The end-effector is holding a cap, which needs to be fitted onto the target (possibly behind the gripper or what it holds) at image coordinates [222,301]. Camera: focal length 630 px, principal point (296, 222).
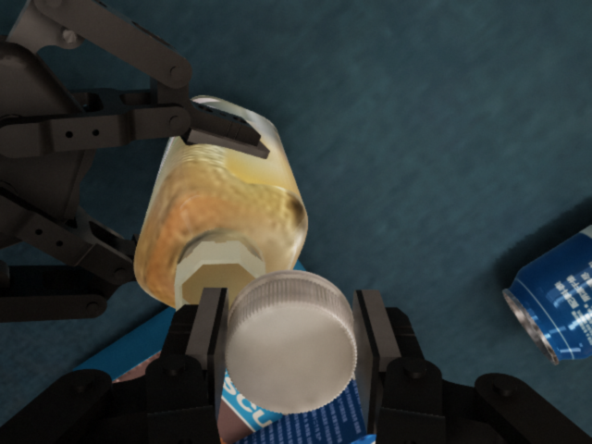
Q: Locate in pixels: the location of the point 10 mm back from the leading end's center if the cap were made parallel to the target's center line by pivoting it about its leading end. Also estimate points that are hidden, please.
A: (294, 345)
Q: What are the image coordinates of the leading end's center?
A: (290, 326)
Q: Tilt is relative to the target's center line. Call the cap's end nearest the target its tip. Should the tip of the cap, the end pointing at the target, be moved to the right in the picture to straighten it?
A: No
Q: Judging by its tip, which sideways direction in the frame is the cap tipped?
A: Right
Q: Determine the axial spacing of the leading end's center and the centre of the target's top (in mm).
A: 20 mm
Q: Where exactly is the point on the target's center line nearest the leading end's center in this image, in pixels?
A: (223, 335)
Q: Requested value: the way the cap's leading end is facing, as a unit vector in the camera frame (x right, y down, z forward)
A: [-0.03, -0.36, 0.93]
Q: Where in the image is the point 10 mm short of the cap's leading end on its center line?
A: (290, 345)
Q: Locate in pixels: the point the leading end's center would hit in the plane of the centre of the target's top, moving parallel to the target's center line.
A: (283, 293)
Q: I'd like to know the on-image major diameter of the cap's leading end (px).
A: 127 px
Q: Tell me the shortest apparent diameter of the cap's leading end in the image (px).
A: 110 px
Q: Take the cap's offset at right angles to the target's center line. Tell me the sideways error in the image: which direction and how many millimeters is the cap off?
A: Right, 19 mm
